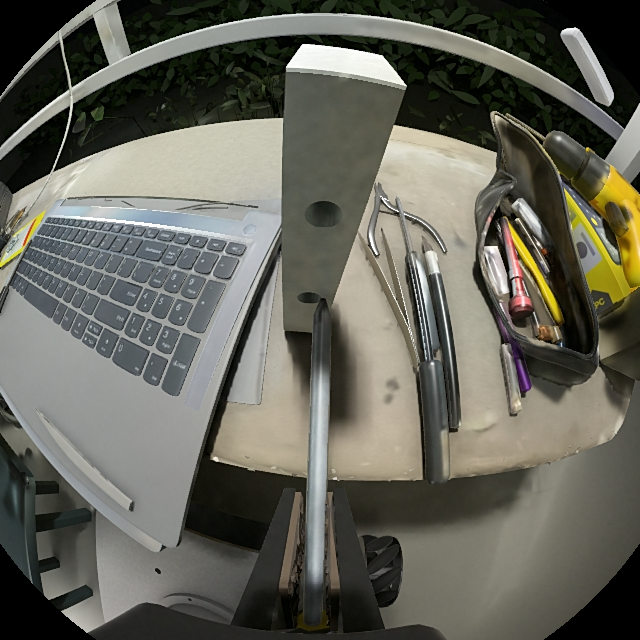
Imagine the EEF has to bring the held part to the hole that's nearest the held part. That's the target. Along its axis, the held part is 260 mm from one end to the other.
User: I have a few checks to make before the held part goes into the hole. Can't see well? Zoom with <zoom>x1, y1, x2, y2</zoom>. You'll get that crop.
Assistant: <zoom>280, 250, 380, 350</zoom>
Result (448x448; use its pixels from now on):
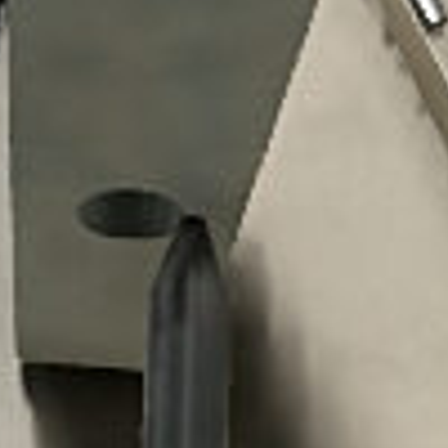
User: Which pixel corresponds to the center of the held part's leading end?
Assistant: (191, 213)
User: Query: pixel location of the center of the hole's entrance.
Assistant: (130, 216)
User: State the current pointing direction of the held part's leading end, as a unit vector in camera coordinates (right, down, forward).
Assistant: [0.03, -0.92, 0.39]
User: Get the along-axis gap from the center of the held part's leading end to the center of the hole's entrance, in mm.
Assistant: 0.8
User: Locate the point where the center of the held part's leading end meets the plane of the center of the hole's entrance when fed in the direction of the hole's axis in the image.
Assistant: (192, 207)
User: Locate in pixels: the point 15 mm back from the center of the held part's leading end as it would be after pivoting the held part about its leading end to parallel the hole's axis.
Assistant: (185, 356)
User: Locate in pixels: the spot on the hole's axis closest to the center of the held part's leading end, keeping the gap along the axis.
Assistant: (130, 222)
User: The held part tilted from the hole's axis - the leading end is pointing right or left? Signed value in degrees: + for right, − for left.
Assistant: -1
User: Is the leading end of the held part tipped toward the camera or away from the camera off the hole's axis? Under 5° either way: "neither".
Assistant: neither
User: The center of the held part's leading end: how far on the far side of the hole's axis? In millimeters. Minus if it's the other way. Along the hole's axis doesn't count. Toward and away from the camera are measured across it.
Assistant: -2.6
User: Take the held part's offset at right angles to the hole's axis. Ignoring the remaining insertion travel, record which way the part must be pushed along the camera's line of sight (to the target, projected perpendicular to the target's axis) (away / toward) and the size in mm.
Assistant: Away, 2.6 mm
